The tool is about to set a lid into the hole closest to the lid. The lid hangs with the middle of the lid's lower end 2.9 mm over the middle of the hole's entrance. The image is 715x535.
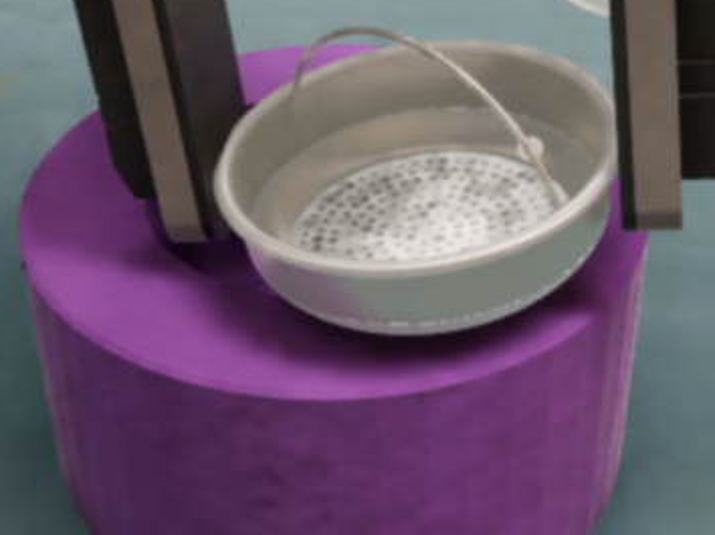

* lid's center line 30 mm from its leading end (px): [394, 38]
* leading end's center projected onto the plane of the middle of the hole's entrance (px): [427, 253]
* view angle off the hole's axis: 57 degrees
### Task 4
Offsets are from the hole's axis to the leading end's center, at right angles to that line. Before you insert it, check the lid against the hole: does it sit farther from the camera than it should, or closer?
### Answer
Closer
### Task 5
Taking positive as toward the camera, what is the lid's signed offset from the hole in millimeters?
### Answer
+17.1 mm
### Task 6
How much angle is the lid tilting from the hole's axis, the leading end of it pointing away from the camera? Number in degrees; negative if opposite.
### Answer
1
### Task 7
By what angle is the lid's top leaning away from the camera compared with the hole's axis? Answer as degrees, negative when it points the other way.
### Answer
-1
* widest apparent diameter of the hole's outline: 371 px
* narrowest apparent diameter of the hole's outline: 203 px
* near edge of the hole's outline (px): [319, 298]
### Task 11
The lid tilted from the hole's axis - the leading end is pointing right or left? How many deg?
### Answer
right, 9 degrees
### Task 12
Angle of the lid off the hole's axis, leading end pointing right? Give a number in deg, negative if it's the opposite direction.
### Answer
9
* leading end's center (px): [427, 235]
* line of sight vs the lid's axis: 53 degrees
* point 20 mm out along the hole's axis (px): [320, 62]
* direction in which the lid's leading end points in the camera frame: [0.23, 0.83, 0.52]
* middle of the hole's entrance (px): [324, 183]
